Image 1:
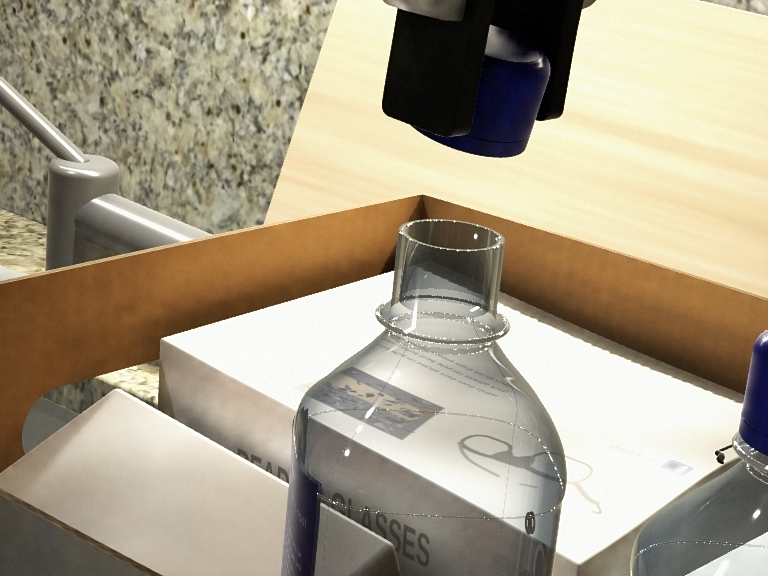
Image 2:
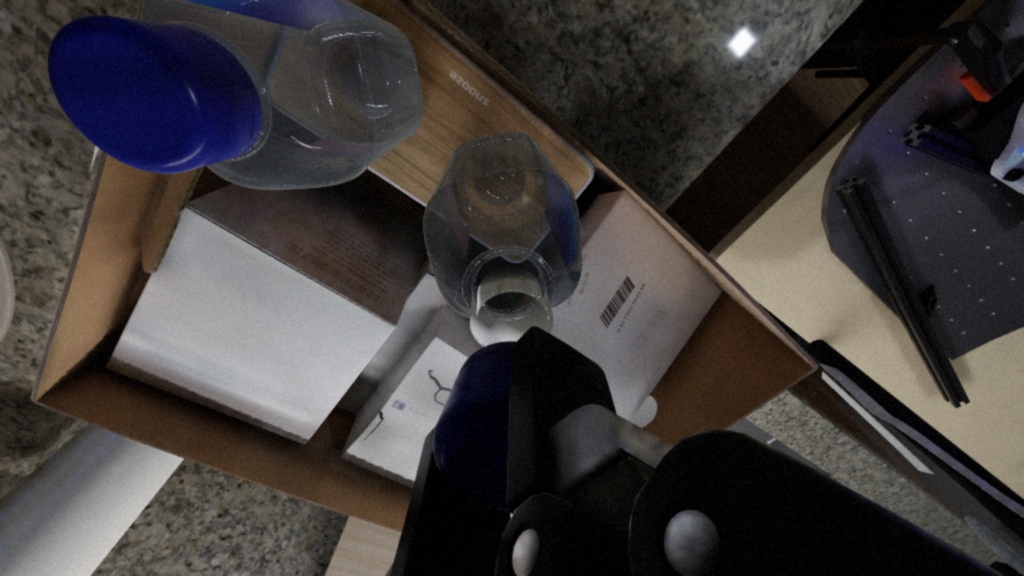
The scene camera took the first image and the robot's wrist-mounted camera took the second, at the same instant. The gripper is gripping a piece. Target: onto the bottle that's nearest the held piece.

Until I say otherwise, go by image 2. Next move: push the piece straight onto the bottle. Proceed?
Not yet. Swing the piece's back end 10.6° right and 7.6° to the far side, pivoting on its leading end. Move the piece 4.0 mm to the near side. Then guide it straight on.
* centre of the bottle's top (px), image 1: (451, 235)
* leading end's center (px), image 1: (463, 128)
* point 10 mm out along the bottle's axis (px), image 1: (456, 194)
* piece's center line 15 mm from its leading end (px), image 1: (482, 69)
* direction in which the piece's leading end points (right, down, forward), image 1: [-0.28, 0.86, 0.42]
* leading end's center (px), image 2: (516, 393)
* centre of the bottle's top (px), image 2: (511, 323)
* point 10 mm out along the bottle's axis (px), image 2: (513, 343)
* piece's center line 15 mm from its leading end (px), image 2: (507, 439)
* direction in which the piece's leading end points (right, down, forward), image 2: [0.14, -0.38, 0.91]
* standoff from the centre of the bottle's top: 24.9 mm
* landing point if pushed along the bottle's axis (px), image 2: (511, 333)
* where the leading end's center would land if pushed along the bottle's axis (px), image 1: (452, 230)
